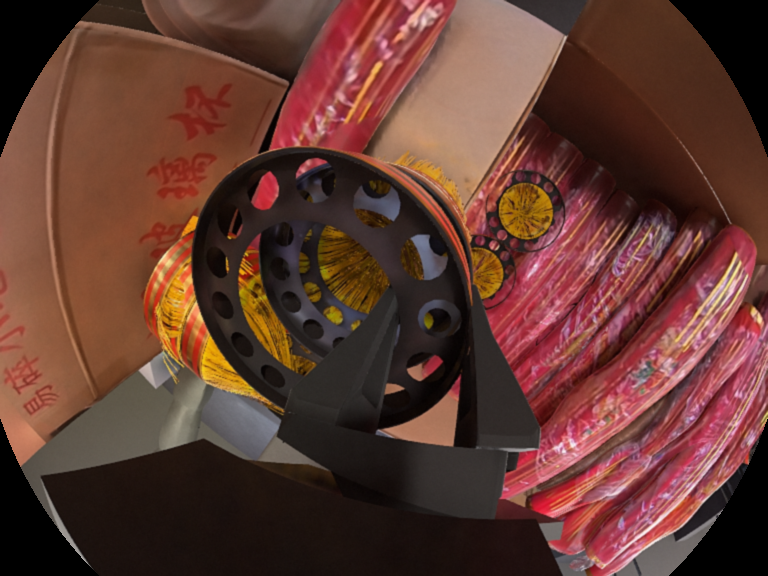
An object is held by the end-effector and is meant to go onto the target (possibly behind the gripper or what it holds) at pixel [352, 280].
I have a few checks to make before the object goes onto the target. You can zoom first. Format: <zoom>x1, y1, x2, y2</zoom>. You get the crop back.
<zoom>110, 90, 540, 520</zoom>
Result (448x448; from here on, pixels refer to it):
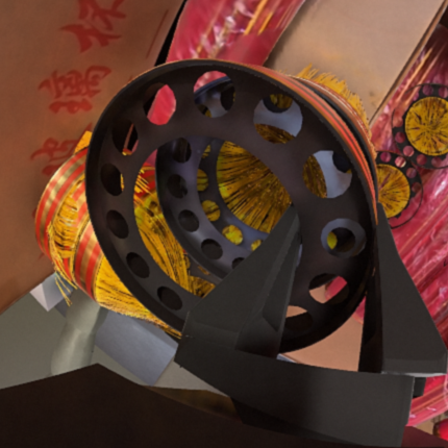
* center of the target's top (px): [252, 198]
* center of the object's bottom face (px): [225, 213]
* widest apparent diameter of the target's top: 235 px
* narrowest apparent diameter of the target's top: 210 px
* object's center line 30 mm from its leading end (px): [199, 239]
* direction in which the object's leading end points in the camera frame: [0.24, -0.39, 0.89]
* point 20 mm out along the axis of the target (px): [241, 209]
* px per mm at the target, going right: 1.4
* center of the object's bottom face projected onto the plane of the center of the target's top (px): [246, 193]

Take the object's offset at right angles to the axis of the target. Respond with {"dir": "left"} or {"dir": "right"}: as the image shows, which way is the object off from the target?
{"dir": "left"}

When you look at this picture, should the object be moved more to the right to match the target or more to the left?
right

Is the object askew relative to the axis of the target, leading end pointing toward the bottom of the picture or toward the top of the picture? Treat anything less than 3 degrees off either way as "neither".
neither

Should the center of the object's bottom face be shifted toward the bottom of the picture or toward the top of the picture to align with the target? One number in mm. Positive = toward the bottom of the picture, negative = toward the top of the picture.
+3.2

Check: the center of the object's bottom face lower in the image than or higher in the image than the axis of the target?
higher
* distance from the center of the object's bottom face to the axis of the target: 5.0 mm
